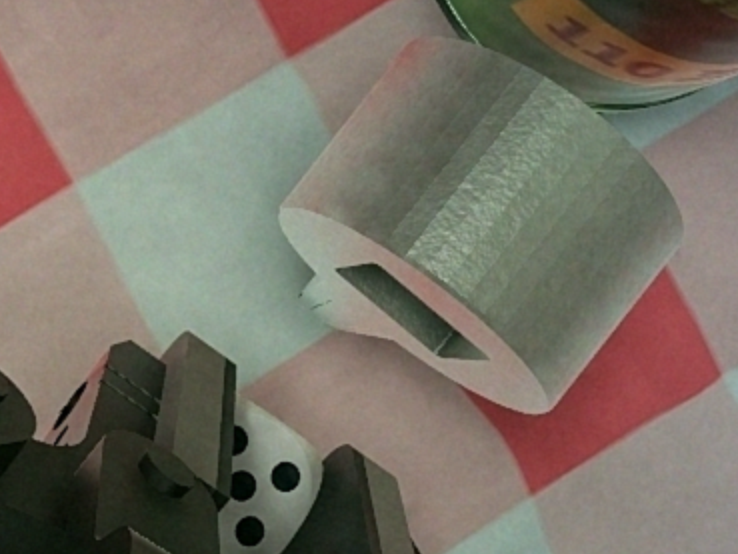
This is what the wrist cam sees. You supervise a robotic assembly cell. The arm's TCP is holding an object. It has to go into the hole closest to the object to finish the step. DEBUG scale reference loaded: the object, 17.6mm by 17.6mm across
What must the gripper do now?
Swing the object's tail end 5 degrees left and 3 degrees away from the camera, pivoting on its leading end. Move the object 6.1 mm right and 13.5 mm away from the camera. Then guide it straight in.
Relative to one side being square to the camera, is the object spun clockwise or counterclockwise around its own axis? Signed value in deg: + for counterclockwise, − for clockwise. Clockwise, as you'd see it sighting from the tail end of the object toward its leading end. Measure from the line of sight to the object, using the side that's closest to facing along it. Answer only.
-14
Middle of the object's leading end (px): [262, 420]
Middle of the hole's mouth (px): [409, 312]
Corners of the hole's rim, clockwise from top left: [332, 268], [375, 262], [493, 361], [438, 357]
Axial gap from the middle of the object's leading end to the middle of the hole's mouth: 23.6 mm
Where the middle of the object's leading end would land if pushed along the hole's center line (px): [384, 263]
